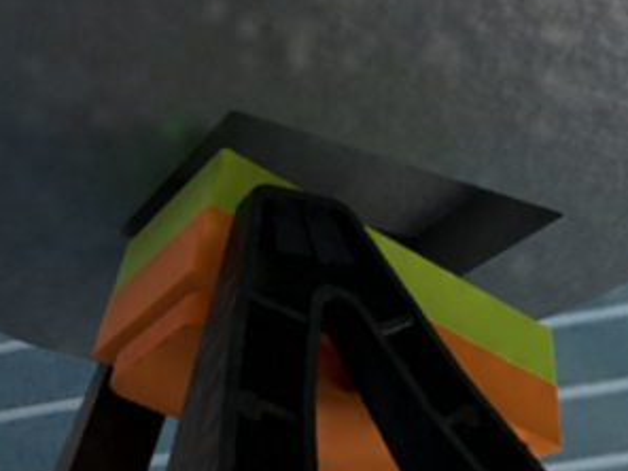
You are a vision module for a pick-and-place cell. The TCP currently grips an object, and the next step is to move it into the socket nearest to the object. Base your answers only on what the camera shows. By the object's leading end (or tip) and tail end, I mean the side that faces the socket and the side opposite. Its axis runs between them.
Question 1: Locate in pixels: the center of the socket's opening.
[351, 224]
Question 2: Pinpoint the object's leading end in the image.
[341, 288]
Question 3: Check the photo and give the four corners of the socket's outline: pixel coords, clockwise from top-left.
[231, 108], [566, 214], [426, 297], [115, 234]
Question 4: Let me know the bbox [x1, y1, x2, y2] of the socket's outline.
[115, 108, 566, 297]
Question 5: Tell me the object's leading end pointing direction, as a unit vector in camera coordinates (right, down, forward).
[0.13, -0.75, 0.65]
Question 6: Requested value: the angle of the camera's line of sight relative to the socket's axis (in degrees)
62
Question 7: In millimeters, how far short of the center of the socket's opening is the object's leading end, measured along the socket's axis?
11.2 mm
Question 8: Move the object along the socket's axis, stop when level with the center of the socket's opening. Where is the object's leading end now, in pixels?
[331, 227]
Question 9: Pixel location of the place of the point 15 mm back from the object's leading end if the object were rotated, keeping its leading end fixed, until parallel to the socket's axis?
[356, 379]
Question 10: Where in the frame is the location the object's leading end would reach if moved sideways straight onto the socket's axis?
[362, 285]
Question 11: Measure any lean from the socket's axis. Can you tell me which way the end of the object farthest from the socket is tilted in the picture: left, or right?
Left
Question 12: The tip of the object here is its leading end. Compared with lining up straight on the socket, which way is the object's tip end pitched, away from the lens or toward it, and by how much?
Away from the lens, 11°
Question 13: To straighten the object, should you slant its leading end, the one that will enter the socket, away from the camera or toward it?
toward
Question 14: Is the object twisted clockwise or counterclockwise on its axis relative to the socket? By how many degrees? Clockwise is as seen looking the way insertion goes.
0°
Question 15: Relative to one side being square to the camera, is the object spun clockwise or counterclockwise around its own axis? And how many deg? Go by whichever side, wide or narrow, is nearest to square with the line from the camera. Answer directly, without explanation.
34° clockwise
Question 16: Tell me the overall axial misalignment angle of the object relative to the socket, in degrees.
17
